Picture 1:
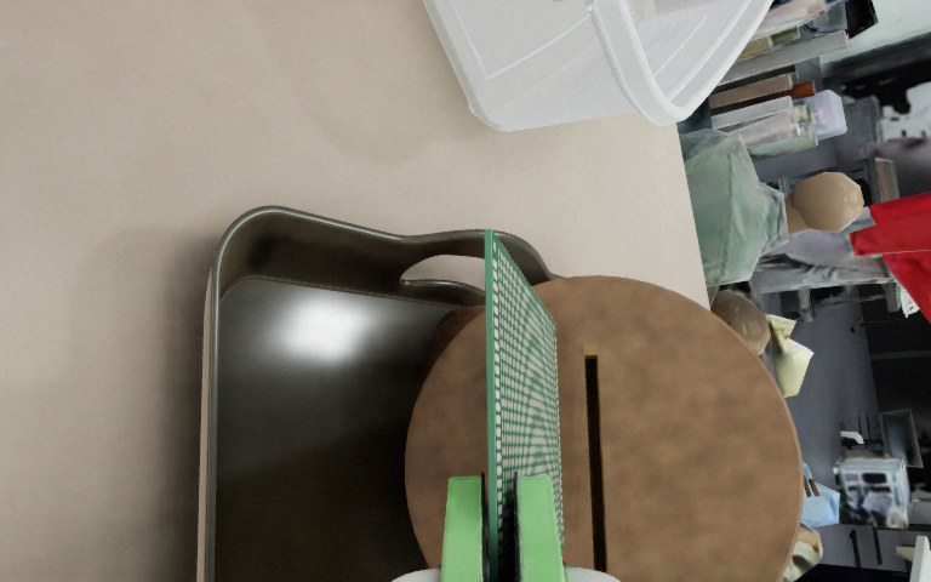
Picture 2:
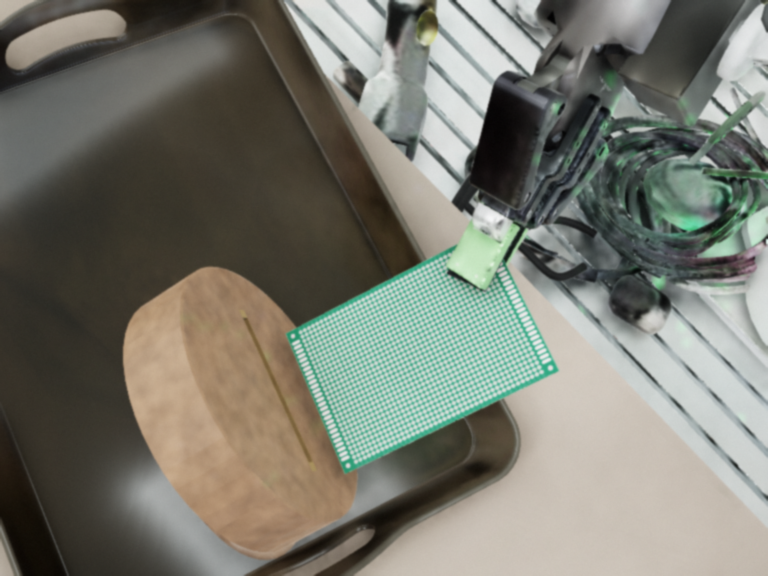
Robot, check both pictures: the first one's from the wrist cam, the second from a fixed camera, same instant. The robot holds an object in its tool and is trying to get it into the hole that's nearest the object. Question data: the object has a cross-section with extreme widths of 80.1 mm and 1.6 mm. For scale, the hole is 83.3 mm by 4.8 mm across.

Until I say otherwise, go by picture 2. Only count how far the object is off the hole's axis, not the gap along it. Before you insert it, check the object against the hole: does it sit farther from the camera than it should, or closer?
Farther
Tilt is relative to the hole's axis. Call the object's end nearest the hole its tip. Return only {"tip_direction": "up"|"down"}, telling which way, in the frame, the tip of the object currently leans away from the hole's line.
{"tip_direction": "up"}
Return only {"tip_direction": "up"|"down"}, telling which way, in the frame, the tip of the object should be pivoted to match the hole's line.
{"tip_direction": "down"}
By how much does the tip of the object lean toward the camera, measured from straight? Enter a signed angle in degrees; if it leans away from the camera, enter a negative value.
5°
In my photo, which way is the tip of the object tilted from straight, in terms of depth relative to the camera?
Toward the camera
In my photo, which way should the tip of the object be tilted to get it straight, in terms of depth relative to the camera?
Away from the camera
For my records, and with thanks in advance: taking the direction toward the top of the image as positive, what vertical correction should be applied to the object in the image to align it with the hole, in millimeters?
+16.1 mm
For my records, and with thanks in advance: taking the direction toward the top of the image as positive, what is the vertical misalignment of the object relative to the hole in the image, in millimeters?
-16.1 mm
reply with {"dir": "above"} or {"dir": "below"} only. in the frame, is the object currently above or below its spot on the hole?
{"dir": "below"}
